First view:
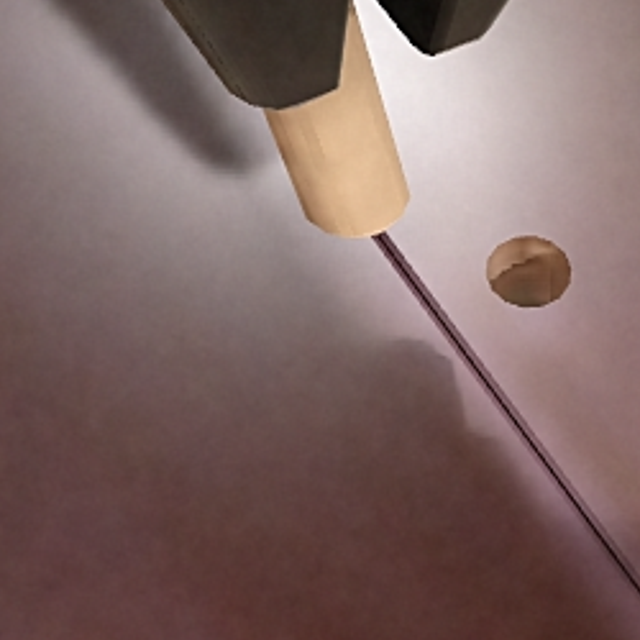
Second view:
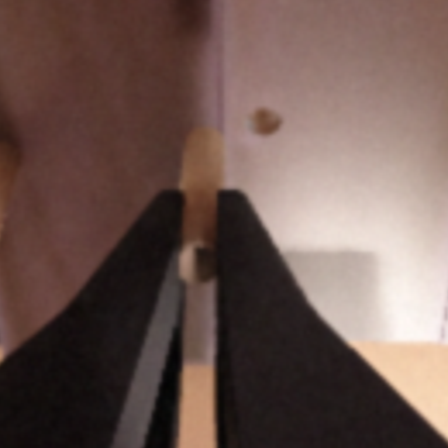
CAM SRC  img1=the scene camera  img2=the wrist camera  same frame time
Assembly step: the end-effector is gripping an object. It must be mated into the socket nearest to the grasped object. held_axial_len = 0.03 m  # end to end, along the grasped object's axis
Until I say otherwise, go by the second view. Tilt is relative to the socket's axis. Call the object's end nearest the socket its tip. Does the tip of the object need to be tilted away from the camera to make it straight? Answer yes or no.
no
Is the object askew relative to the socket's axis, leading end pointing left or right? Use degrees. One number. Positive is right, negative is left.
-1
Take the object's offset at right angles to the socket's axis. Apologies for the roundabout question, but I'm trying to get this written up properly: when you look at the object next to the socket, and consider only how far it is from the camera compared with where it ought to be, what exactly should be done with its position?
Move it farther from the camera
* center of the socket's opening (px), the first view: (529, 271)
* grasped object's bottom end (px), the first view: (359, 207)
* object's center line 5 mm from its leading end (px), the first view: (337, 144)
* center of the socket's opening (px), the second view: (263, 122)
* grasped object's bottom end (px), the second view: (205, 142)
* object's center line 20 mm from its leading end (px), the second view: (201, 217)
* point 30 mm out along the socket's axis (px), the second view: (264, 278)
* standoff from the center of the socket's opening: 9.6 mm
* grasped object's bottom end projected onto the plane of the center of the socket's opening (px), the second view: (208, 99)
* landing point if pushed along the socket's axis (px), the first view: (377, 281)
